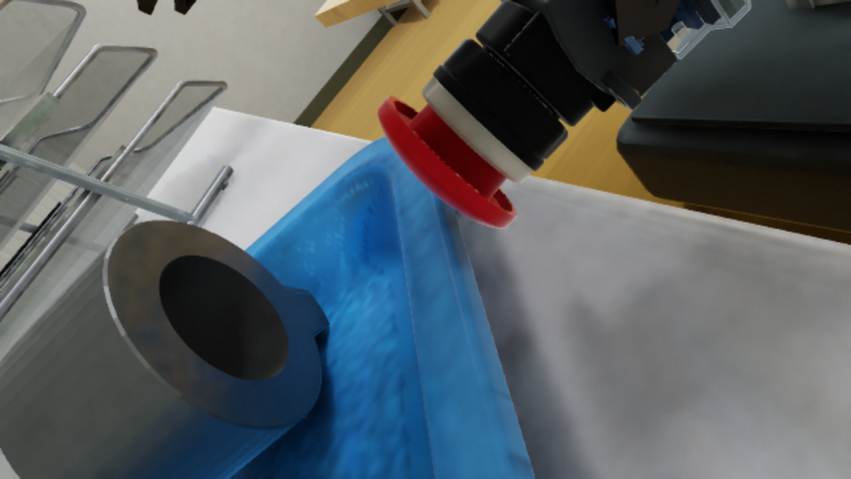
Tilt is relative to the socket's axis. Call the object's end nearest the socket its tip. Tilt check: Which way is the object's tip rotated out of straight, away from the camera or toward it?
The tip is rotated 2° away from the camera.
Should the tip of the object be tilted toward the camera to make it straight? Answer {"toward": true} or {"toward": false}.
{"toward": true}
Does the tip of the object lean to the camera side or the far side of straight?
It leans to the far side, by 2°.
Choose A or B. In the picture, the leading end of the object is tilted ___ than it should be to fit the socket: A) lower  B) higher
A
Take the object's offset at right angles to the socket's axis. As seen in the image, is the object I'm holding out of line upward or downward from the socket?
downward
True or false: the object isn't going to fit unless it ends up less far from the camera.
False
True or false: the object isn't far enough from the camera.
True
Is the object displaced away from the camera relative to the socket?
No
